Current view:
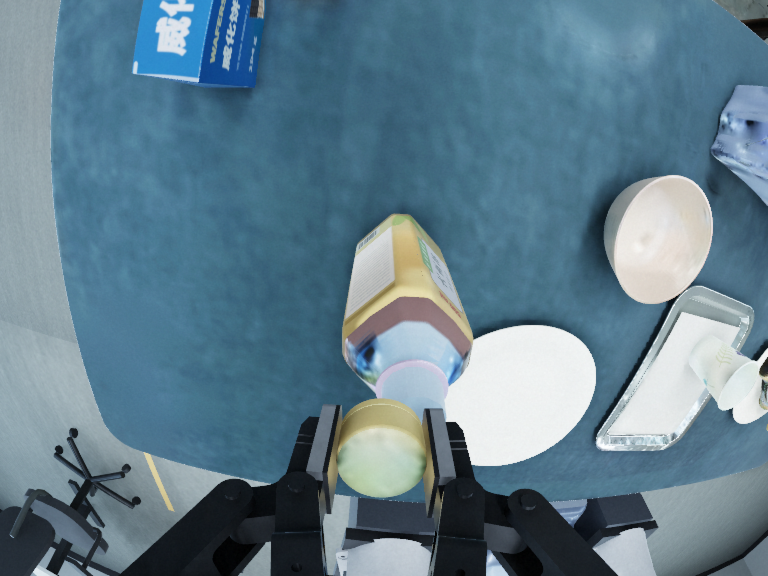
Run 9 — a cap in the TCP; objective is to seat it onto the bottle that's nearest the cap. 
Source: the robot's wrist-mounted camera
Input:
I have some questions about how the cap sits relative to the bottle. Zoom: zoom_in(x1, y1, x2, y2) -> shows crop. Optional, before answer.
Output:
zoom_in(270, 340, 470, 540)
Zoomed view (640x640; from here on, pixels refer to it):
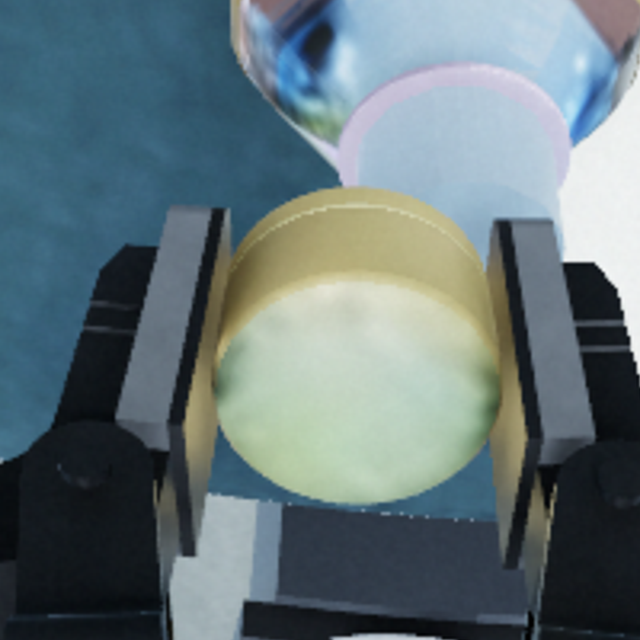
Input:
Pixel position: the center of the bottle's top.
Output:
(463, 256)
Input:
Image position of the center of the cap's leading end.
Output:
(356, 301)
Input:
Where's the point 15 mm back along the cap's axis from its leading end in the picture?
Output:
(355, 369)
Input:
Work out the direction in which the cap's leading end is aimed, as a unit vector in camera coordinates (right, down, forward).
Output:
[0.00, -0.17, 0.99]
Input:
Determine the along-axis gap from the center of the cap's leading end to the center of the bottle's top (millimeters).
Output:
13.2
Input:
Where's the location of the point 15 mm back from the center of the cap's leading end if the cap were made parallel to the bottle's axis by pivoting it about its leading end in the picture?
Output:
(354, 395)
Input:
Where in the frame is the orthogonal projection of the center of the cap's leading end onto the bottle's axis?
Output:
(469, 329)
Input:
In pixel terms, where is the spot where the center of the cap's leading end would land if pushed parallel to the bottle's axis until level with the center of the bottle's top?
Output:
(357, 227)
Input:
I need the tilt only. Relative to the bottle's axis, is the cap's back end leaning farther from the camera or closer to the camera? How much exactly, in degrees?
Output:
15.2° closer
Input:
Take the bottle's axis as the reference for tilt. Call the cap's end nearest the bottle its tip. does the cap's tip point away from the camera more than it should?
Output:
yes
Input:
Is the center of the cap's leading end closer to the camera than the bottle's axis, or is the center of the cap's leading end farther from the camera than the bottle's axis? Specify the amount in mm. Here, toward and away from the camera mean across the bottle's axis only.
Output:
6.0 mm closer
